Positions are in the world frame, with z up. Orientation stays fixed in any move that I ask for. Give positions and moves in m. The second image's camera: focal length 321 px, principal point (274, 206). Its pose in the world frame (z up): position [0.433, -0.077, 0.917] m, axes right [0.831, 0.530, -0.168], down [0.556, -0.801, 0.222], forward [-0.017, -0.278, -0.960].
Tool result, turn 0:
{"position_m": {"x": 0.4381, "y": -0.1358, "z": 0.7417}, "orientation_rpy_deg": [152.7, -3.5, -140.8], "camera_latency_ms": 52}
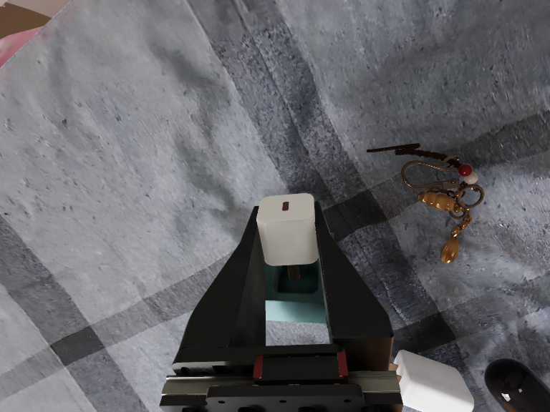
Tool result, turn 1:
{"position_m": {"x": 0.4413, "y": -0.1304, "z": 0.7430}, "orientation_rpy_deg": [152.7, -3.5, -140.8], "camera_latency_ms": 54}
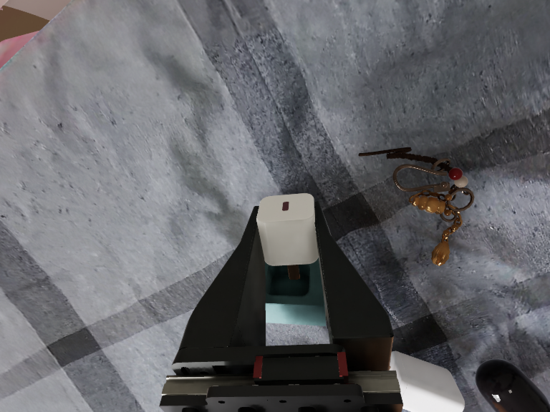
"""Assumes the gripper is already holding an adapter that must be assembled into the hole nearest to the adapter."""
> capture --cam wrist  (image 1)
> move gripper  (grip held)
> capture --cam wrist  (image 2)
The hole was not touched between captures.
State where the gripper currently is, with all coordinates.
{"x": 0.4413, "y": -0.1304, "z": 0.7430}
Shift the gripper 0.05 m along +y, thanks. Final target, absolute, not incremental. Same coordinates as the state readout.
{"x": 0.4413, "y": -0.0804, "z": 0.7430}
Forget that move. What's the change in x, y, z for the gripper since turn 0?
{"x": 0.0032, "y": 0.0054, "z": 0.0013}
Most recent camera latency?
54 ms
